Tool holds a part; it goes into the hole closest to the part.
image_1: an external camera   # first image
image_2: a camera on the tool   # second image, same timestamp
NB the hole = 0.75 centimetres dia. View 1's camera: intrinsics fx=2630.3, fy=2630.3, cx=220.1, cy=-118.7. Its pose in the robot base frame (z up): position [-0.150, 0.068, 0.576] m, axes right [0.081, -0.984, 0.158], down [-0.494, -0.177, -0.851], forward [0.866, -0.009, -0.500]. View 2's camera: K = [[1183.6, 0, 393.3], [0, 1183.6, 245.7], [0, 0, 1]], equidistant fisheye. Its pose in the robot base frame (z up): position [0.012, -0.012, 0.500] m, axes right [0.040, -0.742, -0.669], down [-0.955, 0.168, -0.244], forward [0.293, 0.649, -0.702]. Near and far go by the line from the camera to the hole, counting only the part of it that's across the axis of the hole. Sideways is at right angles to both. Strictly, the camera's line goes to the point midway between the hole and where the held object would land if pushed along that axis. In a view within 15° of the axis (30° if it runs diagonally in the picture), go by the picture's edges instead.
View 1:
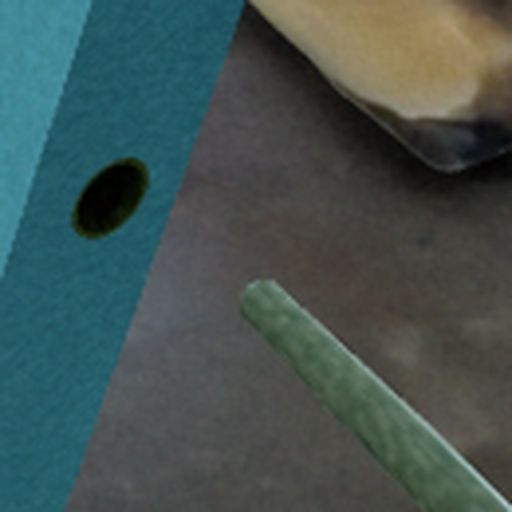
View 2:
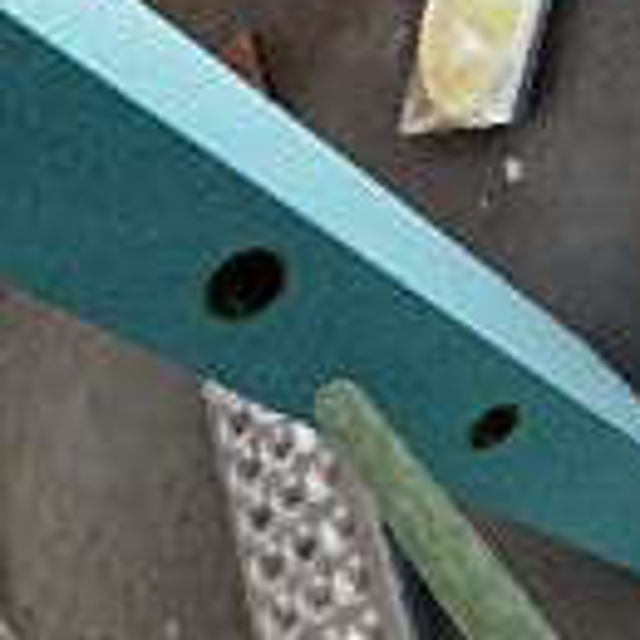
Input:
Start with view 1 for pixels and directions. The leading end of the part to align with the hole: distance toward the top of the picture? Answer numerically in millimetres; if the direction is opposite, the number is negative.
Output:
-2.1
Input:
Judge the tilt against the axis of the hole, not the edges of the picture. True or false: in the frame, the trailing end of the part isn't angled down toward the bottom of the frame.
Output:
False
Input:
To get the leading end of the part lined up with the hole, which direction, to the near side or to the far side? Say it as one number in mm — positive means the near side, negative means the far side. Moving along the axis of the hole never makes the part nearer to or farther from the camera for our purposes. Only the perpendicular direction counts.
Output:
0.1
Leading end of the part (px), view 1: [250, 291]
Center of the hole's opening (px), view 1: [110, 198]
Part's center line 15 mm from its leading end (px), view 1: [362, 403]
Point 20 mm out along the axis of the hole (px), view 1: [253, 328]
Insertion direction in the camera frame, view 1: [-0.63, -0.48, 0.61]
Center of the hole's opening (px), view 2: [246, 285]
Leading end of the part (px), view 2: [329, 390]
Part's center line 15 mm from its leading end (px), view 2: [425, 523]
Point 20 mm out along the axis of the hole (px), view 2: [345, 429]
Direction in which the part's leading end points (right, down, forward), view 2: [-0.51, -0.59, 0.63]
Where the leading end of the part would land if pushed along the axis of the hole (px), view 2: [243, 268]
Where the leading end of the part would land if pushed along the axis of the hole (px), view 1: [127, 181]
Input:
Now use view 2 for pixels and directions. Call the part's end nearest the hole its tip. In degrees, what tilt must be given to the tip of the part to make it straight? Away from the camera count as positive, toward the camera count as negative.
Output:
+3°
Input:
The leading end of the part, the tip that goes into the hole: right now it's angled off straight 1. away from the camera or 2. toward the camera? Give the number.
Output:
2
